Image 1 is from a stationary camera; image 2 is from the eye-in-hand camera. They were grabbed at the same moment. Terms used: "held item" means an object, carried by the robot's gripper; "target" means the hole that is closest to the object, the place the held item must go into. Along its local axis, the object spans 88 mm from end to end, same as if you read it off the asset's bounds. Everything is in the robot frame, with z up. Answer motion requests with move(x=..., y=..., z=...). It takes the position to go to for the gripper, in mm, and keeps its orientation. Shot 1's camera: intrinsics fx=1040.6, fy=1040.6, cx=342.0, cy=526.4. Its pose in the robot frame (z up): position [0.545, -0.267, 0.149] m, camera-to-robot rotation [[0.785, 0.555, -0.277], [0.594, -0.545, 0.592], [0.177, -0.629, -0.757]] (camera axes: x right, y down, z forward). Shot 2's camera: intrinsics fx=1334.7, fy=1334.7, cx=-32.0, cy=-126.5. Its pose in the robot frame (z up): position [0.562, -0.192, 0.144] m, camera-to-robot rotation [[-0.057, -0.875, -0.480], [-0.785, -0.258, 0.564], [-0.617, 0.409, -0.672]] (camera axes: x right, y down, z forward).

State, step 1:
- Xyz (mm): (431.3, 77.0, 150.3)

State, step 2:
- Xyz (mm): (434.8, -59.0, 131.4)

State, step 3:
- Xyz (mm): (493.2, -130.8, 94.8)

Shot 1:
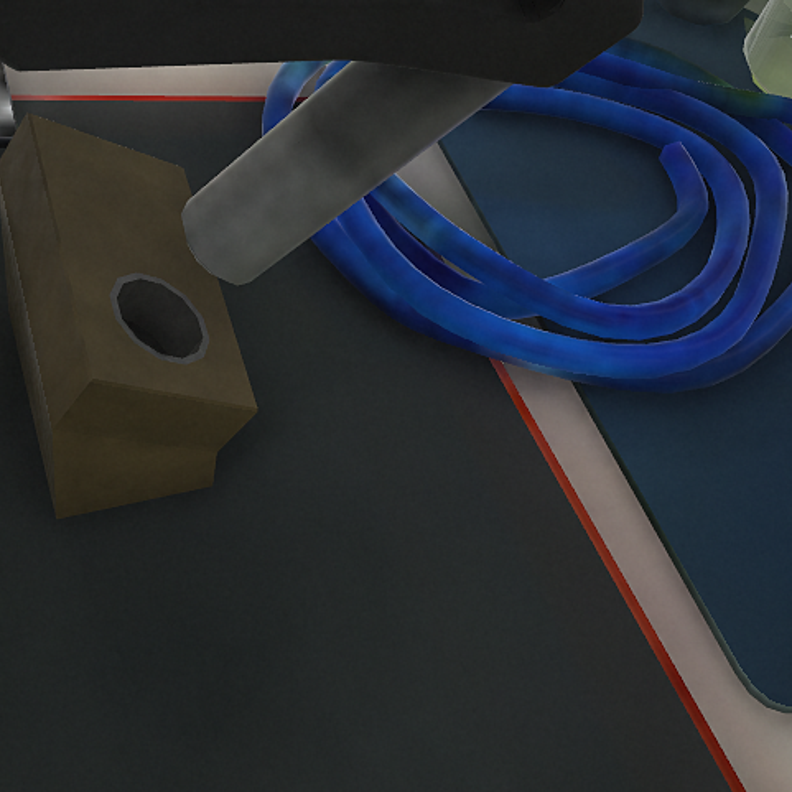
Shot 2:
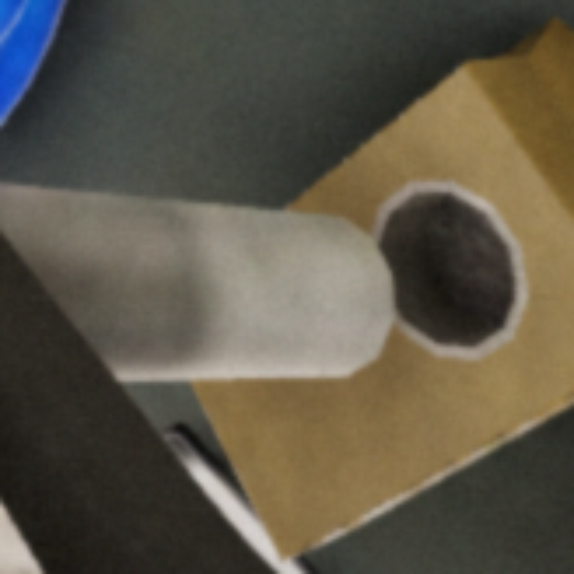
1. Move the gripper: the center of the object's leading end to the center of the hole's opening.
move(x=488.9, y=-136.7, z=81.1)
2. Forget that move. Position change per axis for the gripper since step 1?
(61.9, -207.8, -55.5)
